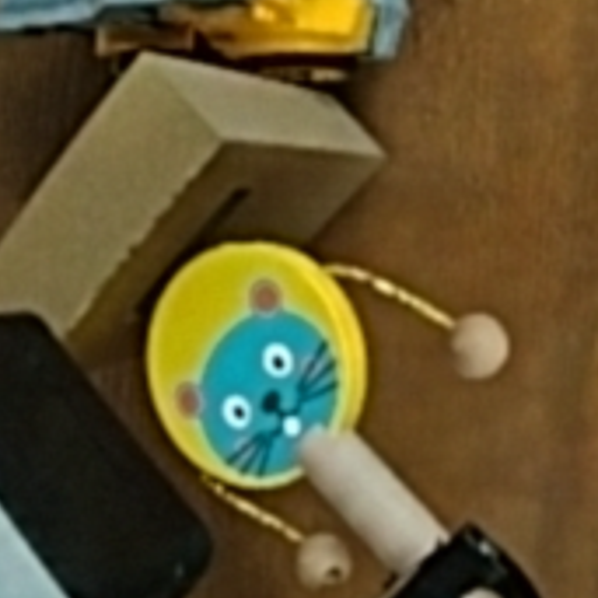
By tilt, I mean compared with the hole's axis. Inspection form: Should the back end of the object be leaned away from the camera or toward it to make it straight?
The back end should be leaned 7.7° away from the camera.
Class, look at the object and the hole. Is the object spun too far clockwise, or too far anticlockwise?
anticlockwise
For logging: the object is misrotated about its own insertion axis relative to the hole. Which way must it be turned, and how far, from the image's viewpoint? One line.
clockwise 3.5 degrees
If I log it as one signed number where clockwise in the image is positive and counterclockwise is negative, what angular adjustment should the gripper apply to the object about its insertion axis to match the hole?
3.5°
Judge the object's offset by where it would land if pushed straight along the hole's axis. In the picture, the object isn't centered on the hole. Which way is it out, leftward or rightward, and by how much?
Leftward, 5 mm
